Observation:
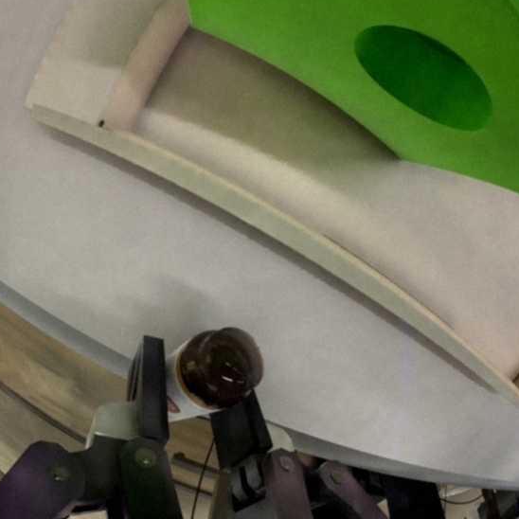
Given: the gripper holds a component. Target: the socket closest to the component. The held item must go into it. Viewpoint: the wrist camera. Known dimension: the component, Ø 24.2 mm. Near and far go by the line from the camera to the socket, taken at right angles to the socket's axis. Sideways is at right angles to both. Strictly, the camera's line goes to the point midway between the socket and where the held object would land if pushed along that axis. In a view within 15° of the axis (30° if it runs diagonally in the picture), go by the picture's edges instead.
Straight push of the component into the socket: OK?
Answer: Not yet. Tilt the component's rear end 16.0° to the right and 21.4° toward the viewer, pivoting on its leading end. Move the component 10.6 mm toward the viewer. Then guide it straight in.
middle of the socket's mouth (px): x=422, y=81
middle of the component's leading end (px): x=237, y=358
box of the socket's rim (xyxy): [354, 25, 492, 130]
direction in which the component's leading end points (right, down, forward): [0.51, -0.46, -0.73]
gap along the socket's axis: 76.3 mm
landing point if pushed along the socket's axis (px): x=404, y=96
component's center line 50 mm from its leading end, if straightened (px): x=171, y=445
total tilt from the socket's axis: 26.5°
